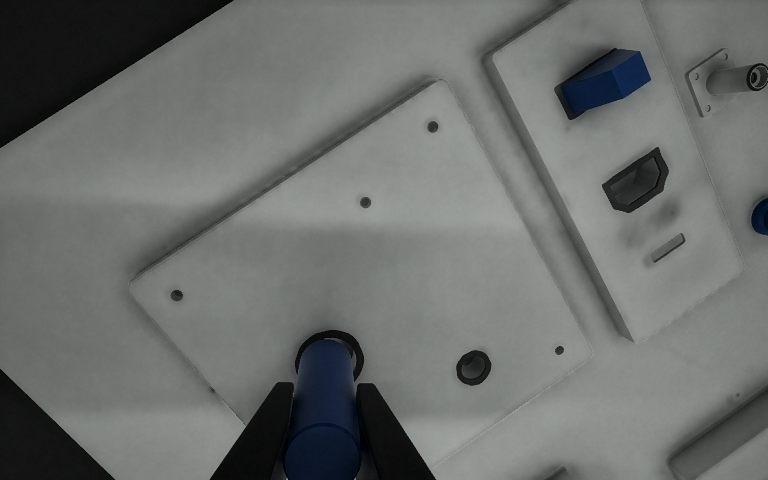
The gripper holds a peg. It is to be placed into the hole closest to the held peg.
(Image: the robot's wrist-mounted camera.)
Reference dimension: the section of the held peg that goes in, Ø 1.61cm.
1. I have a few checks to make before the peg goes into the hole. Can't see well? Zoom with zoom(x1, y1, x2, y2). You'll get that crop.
zoom(230, 250, 460, 480)
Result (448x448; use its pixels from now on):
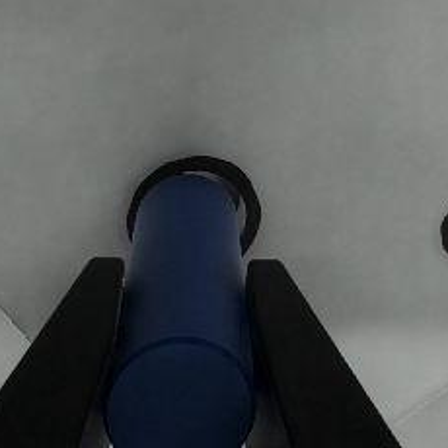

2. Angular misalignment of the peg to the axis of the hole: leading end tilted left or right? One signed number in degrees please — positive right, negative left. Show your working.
Leading end at (187, 221)
30 mm back along its center line: (184, 316)
If it were straight, that would be at (202, 331)
The difference has a component of 15.5 px left
At about 8.04 px/mm, that's 15.5 / 8.04 = 1.9 mm
Its tail end leans asin(1.9 / 30) = 4° that way, so its leading end points right
Answer: 4

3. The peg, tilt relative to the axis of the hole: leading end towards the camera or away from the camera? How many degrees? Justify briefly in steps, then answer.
Leading end at (187, 221)
30 mm back along its center line: (184, 316)
If it were straight, that would be at (202, 331)
The difference has a component of 17.3 px towards the camera
At about 7.03 px/mm, that's 17.3 / 7.03 = 2.5 mm
Its tail end leans asin(2.5 / 30) = 5° that way, so its leading end points away from the camera
Answer: away, 5 degrees

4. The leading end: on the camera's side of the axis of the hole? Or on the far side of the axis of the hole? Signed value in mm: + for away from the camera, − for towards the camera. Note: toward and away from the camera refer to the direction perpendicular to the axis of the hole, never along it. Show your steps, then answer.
Leading end at (187, 221), hole at (194, 219)
Gap along the axis ≈ 4.0 mm
Pushed straight in, it lands at (185, 209)
Its miss has a component of 11.3 px towards the camera
Scale that way ≈ 5.6 px/mm
Offset = 11.3 / 5.6 = 2.0 mm
Answer: -2.0
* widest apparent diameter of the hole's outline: 106 px
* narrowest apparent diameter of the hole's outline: 95 px
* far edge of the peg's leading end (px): (193, 268)
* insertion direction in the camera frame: [-0.19, -0.21, 0.96]
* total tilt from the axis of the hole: 6 degrees
